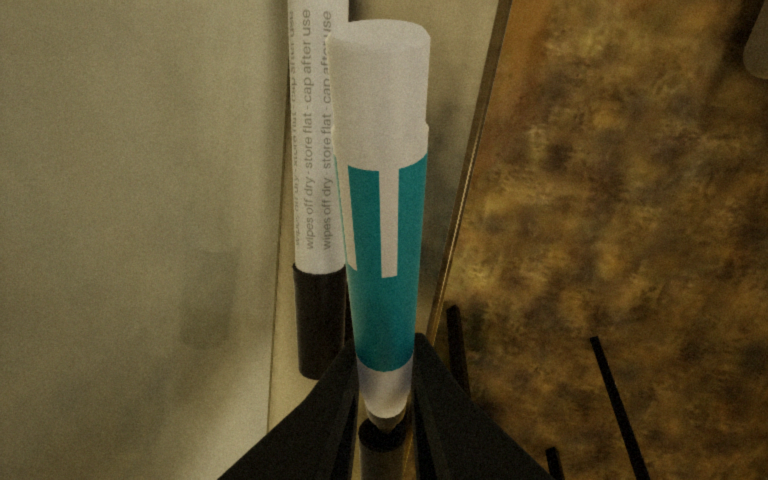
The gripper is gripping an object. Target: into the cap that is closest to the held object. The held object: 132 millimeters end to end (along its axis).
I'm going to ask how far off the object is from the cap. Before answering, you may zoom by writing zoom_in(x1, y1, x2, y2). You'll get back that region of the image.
zoom_in(320, 350, 450, 480)
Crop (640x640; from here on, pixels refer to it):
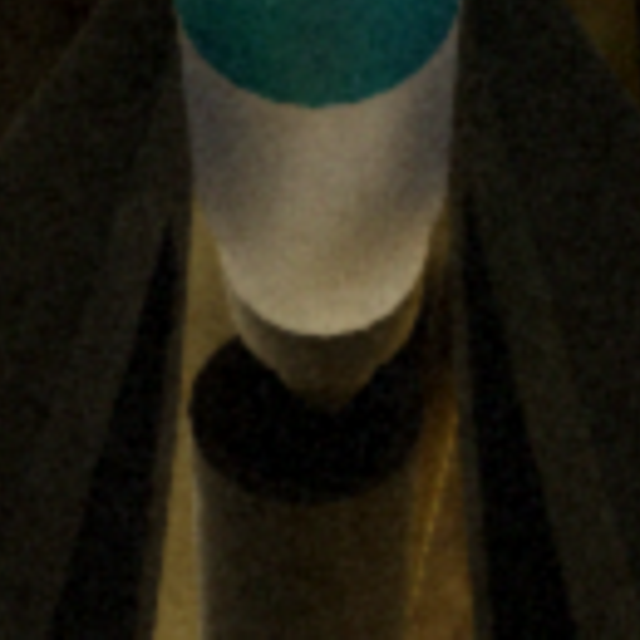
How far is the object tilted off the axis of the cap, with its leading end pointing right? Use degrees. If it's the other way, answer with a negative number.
1
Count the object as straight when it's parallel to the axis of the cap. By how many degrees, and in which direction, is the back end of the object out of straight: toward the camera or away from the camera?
24°, toward the camera
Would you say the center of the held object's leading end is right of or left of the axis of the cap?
Right
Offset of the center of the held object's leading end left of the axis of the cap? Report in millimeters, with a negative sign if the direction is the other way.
-2
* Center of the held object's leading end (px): [326, 398]
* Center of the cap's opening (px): [306, 405]
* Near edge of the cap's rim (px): [304, 485]
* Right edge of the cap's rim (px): [402, 407]
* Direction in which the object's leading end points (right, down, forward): [0.01, 0.74, 0.67]
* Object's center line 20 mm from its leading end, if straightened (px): [329, 175]
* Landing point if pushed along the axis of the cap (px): [326, 411]
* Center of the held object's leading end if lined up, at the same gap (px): [306, 392]
